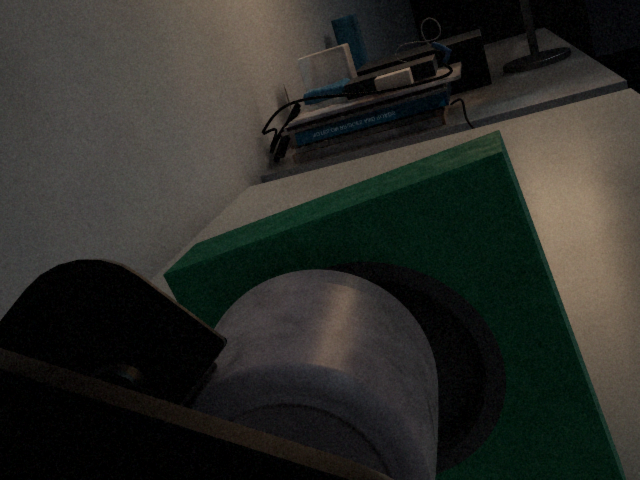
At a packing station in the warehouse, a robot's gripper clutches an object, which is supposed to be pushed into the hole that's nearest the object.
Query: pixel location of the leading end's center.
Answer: (317, 386)
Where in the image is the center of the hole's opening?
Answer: (373, 378)
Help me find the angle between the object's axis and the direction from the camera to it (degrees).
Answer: 17
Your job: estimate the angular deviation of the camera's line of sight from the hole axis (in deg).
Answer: 34
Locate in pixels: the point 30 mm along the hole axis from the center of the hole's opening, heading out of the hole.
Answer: (360, 430)
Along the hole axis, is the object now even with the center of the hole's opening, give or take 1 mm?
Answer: No
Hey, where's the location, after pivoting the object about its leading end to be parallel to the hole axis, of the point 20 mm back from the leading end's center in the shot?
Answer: (302, 424)
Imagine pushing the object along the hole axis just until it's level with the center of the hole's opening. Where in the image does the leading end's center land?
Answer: (334, 343)
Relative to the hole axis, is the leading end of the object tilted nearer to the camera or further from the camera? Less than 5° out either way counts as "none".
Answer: Further
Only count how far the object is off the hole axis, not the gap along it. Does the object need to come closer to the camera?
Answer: No.
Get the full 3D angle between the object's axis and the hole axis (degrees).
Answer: 19
